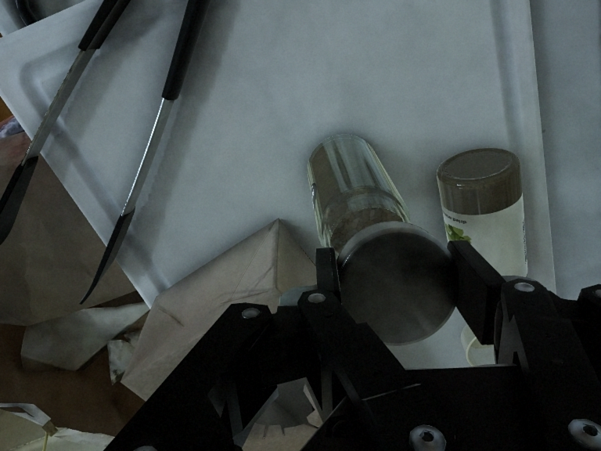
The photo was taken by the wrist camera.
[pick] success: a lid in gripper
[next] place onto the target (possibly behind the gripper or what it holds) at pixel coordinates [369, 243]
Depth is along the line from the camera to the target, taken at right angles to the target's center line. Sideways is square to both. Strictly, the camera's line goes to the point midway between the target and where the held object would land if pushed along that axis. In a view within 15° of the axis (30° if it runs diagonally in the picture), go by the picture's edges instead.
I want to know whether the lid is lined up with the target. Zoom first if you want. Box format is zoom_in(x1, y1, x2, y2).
zoom_in(290, 160, 480, 350)
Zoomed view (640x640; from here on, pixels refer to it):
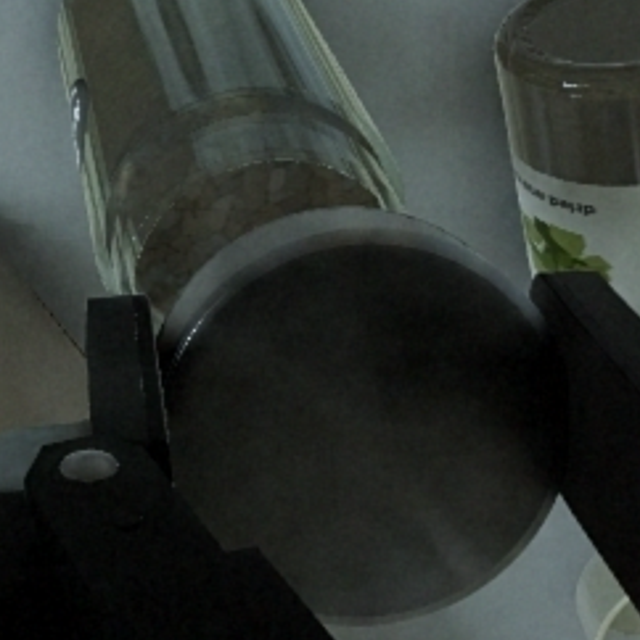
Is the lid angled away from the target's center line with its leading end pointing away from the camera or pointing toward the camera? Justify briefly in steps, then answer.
Leading end at (341, 398)
10 mm back along its center line: (359, 426)
If it were straight, that would be at (362, 452)
The difference has a component of 23.1 px toward the camera
At about 7.24 px/mm, that's 23.1 / 7.24 = 3.2 mm
Its tail end leans asin(3.2 / 10) = 19° that way, so its leading end points away from the camera
So: away
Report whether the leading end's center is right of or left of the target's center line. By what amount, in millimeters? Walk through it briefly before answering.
Leading end at (341, 398), target at (269, 282)
Gap along the axis ≈ 26.4 mm
Pushed straight on, it lands at (293, 278)
Its miss has a component of 24.0 px right
Scale that way ≈ 7.81 px/mm
Offset = 24.0 / 7.81 = 3.1 mm
So: right, 3.1 mm
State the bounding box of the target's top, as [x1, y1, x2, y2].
[120, 149, 418, 403]
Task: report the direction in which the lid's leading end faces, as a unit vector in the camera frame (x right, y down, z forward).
[0.01, -0.18, 0.98]
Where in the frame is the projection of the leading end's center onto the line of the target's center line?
(313, 403)
